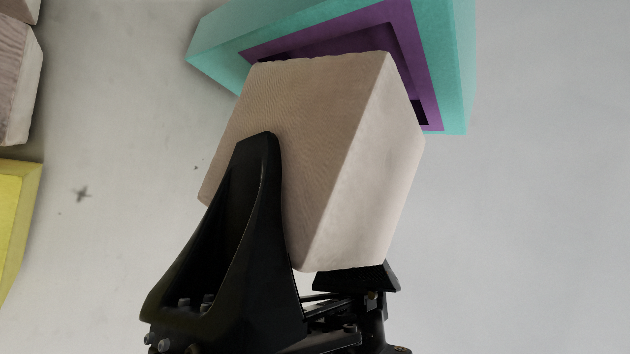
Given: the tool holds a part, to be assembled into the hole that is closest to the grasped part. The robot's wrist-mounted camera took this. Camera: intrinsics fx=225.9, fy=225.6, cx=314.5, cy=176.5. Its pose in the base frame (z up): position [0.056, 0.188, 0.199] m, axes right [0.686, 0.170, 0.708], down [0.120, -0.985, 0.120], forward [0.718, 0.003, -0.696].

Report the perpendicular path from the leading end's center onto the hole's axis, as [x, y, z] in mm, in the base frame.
[3.8, -0.7, -4.5]

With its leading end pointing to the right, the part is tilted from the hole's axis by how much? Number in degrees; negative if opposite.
+4

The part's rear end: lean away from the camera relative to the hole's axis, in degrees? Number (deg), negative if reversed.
+4
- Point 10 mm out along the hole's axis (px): x=342, y=108

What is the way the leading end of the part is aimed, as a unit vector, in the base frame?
[0.18, 0.98, 0.09]
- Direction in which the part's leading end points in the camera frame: [0.36, -0.93, 0.07]
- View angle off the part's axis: 67°
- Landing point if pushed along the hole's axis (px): x=349, y=88
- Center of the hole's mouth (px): x=346, y=93

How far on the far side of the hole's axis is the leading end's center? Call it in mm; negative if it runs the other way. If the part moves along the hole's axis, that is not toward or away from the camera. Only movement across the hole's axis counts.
-5.9

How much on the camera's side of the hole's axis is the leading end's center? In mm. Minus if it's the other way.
+5.9

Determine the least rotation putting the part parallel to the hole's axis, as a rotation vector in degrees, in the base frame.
[-5, 1, 0]
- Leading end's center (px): x=345, y=103
